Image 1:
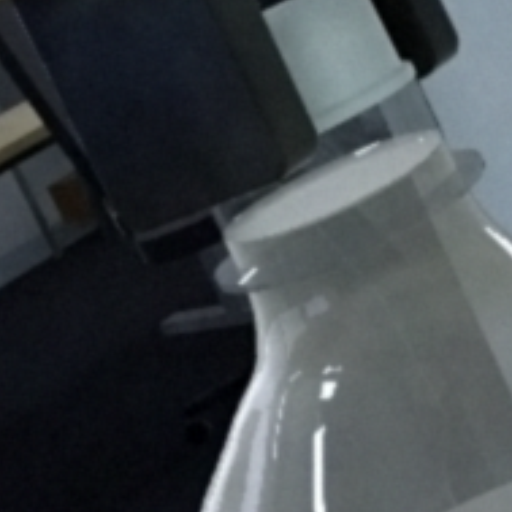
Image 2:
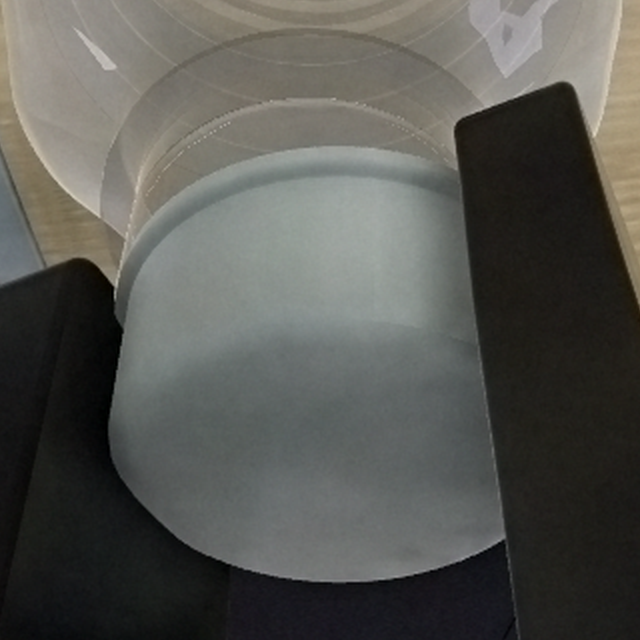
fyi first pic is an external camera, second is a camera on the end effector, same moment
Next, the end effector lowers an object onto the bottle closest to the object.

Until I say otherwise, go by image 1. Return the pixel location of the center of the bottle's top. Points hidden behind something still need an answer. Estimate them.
[332, 184]
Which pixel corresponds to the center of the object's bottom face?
[289, 133]
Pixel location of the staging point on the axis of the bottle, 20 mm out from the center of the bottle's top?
[250, 11]
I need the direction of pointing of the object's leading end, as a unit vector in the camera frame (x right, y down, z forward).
[0.43, 0.90, 0.10]
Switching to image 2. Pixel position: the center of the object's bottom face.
[339, 322]
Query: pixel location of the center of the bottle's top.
[310, 254]
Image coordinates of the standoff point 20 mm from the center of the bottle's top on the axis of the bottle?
[311, 481]
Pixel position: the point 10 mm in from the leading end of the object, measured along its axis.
[339, 446]
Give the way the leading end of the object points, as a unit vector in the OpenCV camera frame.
[-0.03, -0.58, 0.81]
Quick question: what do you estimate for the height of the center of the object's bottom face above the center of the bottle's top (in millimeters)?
6.9 mm
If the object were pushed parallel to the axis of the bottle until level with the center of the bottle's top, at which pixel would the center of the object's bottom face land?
[337, 255]
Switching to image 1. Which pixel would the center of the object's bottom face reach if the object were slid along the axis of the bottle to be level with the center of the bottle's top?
[317, 193]
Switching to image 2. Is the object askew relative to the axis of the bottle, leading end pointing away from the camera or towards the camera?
Towards
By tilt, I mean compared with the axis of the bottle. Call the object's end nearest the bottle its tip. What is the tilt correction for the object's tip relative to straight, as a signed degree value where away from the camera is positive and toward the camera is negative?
+3°
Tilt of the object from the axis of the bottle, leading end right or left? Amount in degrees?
Right, 2°
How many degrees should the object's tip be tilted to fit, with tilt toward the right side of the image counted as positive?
-2°
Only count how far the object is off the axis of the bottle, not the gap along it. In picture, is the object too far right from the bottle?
Yes
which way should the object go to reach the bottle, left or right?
left
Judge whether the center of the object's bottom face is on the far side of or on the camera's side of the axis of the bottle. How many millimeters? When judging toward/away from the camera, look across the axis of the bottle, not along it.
Far side, 0.1 mm
